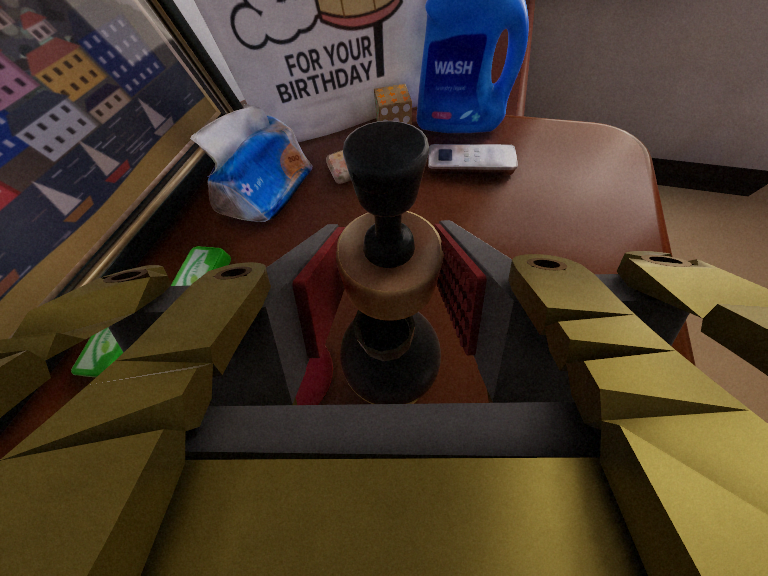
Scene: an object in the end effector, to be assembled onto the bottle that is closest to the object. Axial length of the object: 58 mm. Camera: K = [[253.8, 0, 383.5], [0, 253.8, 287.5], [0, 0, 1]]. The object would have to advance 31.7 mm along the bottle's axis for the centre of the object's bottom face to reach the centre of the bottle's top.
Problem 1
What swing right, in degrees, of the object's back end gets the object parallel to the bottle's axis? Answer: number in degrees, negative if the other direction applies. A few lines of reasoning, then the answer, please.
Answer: Leading end at (390, 279)
50 mm back along its center line: (386, 174)
If it were straight, that would be at (380, 181)
The difference has a component of 7.8 px right
At about 4.14 px/mm, that's 7.8 / 4.14 = 1.9 mm
Its back end leans asin(1.9 / 50) = 2° that way, so its leading end points left
=> -2
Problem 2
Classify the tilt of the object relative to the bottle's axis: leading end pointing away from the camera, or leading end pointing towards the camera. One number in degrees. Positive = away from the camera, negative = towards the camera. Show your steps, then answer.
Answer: If it were straight, the object would be seen about 28° from end-on
It's seen about 31° from end-on
Its back end leans 31 - 28 = 3° away from the camera, so its leading end points towards the camera
=> -3
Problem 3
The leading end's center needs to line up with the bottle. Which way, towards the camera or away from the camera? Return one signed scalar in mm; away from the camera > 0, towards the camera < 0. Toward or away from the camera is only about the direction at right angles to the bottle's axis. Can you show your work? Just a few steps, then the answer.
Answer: Leading end at (390, 279), bottle at (383, 323)
Gap along the axis ≈ 31.7 mm
Pushed straight on, it lands at (392, 308)
Its miss has a component of 13.4 px away from the camera
Scale that way ≈ 1.81 px/mm
Offset = 13.4 / 1.81 = 7.4 mm
=> -7.4
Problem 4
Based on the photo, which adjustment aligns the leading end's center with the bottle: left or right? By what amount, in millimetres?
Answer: left, 5.9 mm
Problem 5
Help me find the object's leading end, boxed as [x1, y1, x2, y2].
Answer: [345, 244, 435, 321]
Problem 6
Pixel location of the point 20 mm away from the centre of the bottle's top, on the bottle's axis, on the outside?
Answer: (380, 308)
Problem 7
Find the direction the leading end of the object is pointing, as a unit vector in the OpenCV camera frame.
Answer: [0.04, 0.48, 0.87]
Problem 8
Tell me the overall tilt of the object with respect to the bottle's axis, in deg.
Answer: 3°
